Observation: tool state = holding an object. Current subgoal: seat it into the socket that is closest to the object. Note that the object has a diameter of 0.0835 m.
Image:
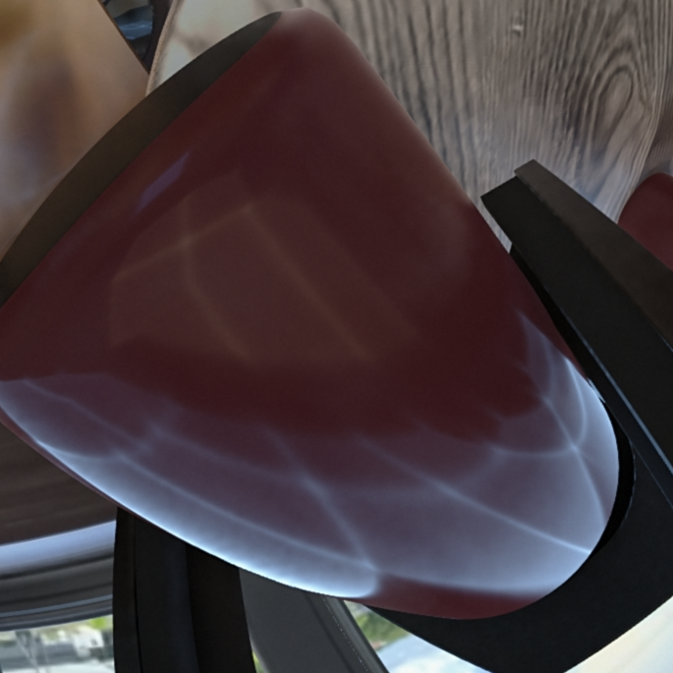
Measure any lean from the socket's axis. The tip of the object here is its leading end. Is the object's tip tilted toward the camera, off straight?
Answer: Yes.
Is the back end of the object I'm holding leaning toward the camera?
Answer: No.
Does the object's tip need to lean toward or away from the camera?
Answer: It needs to lean away from the camera.
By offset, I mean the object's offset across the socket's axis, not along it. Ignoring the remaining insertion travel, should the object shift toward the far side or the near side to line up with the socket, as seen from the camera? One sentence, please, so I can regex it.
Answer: It should shift toward the near side.
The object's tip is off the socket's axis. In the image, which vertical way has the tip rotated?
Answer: Down
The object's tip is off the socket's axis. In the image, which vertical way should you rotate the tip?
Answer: Up
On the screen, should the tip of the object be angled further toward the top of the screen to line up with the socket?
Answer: Yes
